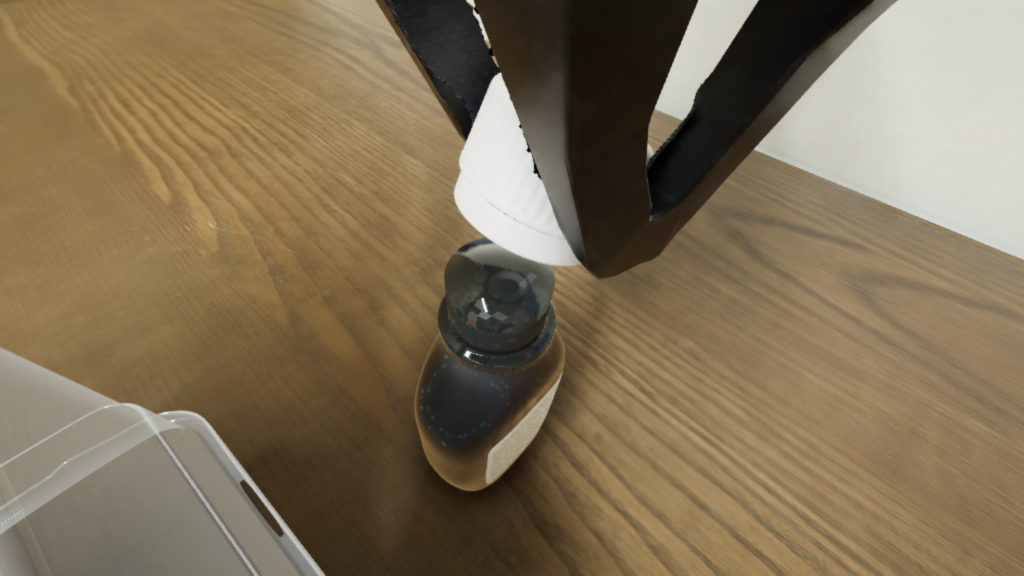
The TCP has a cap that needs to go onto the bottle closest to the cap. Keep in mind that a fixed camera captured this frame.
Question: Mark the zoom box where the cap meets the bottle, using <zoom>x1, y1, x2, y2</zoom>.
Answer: <zoom>380, 120, 660, 400</zoom>
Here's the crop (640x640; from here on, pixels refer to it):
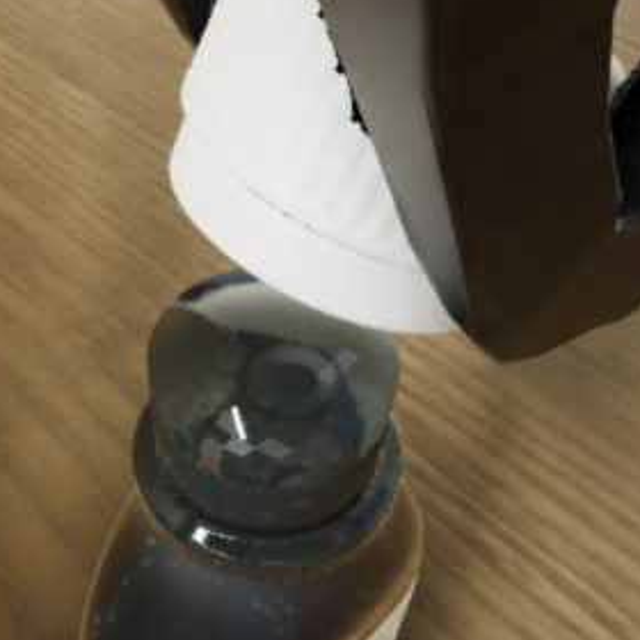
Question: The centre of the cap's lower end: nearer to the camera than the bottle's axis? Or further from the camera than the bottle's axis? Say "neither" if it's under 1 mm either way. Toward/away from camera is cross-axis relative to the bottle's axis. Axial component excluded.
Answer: Further
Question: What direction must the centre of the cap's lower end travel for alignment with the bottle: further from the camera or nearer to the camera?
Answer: Nearer
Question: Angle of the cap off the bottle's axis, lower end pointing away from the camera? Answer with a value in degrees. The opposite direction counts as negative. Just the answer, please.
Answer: -14
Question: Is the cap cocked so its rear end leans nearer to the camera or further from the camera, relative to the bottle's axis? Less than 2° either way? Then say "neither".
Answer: Further
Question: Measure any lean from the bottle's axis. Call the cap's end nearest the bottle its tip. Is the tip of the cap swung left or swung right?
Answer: It's swung left.
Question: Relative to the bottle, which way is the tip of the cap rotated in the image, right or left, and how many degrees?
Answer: Left, 18 degrees
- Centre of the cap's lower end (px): (332, 225)
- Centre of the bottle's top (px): (274, 354)
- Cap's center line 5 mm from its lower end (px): (357, 175)
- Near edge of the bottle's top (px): (262, 461)
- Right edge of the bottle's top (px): (402, 366)
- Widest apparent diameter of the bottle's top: 253 px
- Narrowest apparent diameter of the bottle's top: 193 px
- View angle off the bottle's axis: 40°
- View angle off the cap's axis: 65°
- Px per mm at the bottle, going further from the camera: 8.0
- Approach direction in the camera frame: [-0.07, 0.62, 0.78]
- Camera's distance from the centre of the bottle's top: 8.4 cm
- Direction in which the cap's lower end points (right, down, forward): [-0.39, 0.73, 0.57]
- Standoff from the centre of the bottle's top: 1.40 cm
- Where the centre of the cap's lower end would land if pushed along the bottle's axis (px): (318, 336)
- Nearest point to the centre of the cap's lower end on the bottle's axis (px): (282, 244)
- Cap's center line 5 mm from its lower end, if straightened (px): (338, 178)
